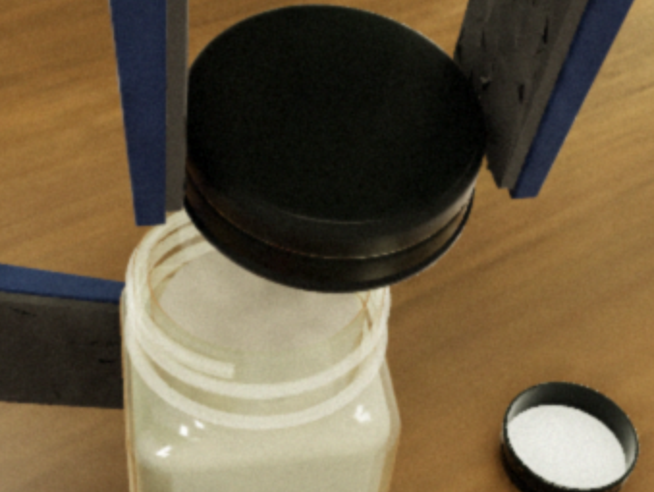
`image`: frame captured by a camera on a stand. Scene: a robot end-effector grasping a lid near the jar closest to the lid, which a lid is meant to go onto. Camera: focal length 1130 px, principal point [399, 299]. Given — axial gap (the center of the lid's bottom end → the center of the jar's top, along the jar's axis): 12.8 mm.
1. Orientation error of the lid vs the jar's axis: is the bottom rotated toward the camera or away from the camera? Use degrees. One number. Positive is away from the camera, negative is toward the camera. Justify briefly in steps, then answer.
Bottom at [326, 170]
10 mm back along its center line: [334, 121]
If it were straight, that would be at [331, 111]
The difference has a component of 8.2 px toward the camera
At about 4.64 px/mm, that's 8.2 / 4.64 = 1.8 mm
Its upper end leans asin(1.8 / 10) = 10° that way, so its bottom points away from the camera
Answer: 10
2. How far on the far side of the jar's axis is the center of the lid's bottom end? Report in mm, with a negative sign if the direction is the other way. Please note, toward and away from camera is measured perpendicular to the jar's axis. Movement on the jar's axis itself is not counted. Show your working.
Bottom at [326, 170], jar at [260, 264]
Gap along the axis ≈ 12.8 mm
Pushed straight on, it lands at [319, 238]
Its miss has a component of 30.4 px away from the camera
Scale that way ≈ 4.82 px/mm
Offset = 30.4 / 4.82 = 6.3 mm
Answer: 6.3
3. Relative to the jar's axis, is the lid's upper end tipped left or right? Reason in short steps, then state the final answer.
Bottom at [326, 170]
10 mm back along its center line: [334, 121]
If it were straight, that would be at [331, 111]
The difference has a component of 3.1 px right
At about 7.65 px/mm, that's 3.1 / 7.65 = 0.4 mm
Its upper end leans asin(0.4 / 10) = 2° that way, so its bottom points left
Answer: right
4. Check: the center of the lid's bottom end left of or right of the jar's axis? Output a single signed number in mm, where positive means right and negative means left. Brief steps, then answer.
Bottom at [326, 170], jar at [260, 264]
Gap along the axis ≈ 12.8 mm
Pushed straight on, it lands at [319, 238]
Its miss has a component of 56.7 px right
Scale that way ≈ 7.0 px/mm
Offset = 56.7 / 7.0 = 8.1 mm
Answer: 8.1
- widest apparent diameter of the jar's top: 255 px
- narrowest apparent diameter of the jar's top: 177 px
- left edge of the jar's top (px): [131, 254]
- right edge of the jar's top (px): [387, 273]
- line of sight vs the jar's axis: 45°
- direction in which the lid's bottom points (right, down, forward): [-0.16, 0.55, 0.82]
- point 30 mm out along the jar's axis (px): [268, 89]
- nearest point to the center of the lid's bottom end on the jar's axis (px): [264, 195]
